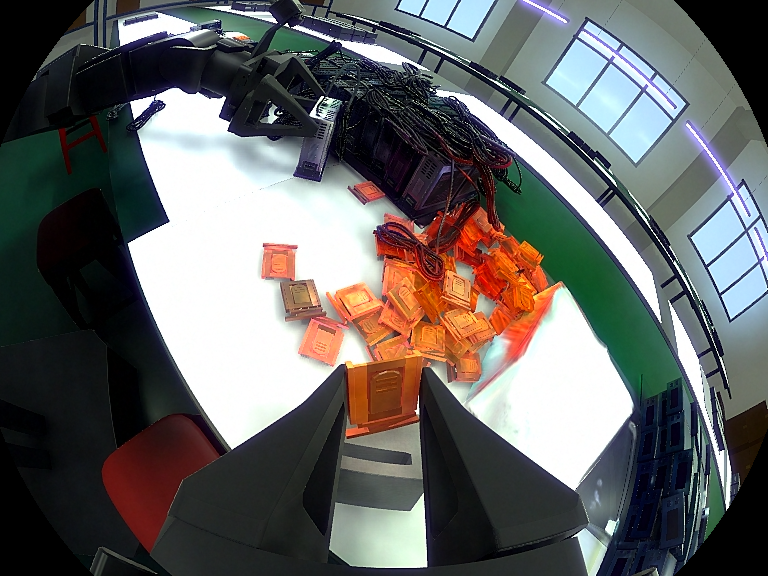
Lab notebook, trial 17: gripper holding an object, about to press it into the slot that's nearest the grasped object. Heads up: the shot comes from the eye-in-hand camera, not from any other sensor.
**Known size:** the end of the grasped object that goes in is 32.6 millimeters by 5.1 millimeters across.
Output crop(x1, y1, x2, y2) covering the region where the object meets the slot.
crop(260, 310, 450, 500)
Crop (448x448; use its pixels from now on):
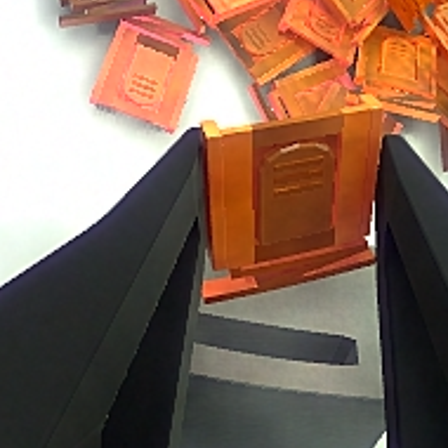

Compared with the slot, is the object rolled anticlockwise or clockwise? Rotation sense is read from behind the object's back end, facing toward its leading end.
anticlockwise

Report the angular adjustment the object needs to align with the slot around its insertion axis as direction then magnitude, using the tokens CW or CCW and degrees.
CW 20

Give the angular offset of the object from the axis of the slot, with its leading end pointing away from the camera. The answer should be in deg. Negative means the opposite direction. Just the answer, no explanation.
+3

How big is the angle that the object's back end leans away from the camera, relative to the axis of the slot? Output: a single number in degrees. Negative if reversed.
-3

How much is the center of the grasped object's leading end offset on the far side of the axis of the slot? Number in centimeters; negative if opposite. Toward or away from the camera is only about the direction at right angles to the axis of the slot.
+0.2

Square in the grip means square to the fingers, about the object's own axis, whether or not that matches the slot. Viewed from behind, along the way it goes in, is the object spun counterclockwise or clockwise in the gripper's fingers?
counterclockwise

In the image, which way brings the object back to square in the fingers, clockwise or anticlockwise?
clockwise

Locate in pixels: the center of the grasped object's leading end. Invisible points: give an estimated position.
[289, 278]

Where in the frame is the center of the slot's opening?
[269, 340]

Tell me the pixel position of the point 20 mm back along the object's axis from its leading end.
[291, 195]

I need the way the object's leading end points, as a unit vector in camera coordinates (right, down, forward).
[-0.02, 0.95, 0.30]

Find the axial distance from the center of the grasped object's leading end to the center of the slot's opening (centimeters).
1.6

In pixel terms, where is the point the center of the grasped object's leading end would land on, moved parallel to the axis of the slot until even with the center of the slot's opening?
[268, 332]
